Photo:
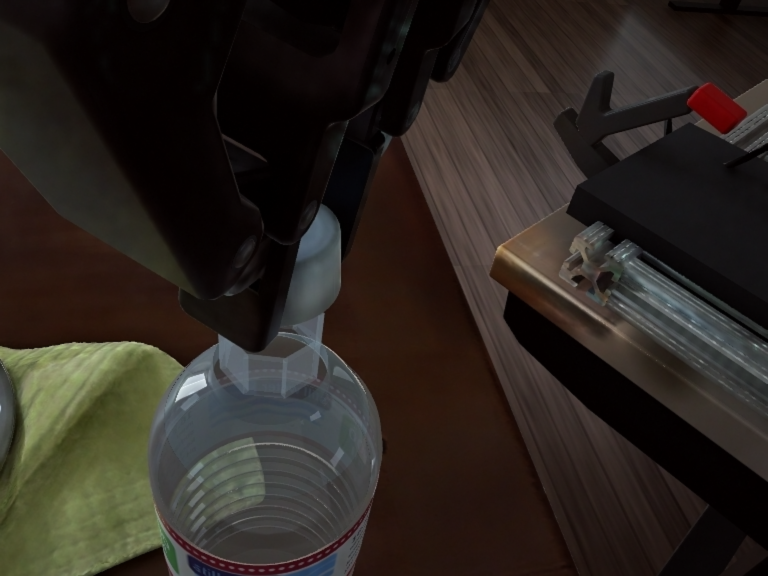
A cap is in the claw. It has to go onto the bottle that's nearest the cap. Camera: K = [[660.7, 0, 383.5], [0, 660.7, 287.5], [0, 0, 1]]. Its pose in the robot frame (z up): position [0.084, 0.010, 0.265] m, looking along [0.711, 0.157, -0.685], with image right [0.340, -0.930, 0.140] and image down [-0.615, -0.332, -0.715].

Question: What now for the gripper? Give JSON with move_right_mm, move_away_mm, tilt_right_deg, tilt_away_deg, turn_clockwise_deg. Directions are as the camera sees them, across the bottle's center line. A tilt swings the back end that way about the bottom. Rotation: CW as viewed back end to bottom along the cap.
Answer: {"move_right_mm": -0.6, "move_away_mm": -9.2, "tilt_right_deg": 4, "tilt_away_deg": -2, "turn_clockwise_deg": 0}
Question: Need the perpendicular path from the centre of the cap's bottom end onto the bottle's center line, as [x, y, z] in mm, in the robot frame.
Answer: [-8.6, -3.4, 0.0]
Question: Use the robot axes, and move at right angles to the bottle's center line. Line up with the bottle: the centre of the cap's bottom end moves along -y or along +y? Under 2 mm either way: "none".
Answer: -y
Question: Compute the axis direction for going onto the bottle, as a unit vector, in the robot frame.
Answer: [0.00, 0.00, -1.00]
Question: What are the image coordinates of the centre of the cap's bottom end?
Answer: [277, 282]
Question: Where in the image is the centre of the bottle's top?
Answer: [272, 322]
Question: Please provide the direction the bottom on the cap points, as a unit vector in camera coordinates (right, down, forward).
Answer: [-0.06, 0.74, 0.66]
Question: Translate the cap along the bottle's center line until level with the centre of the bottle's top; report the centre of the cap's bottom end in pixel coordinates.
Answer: [276, 294]
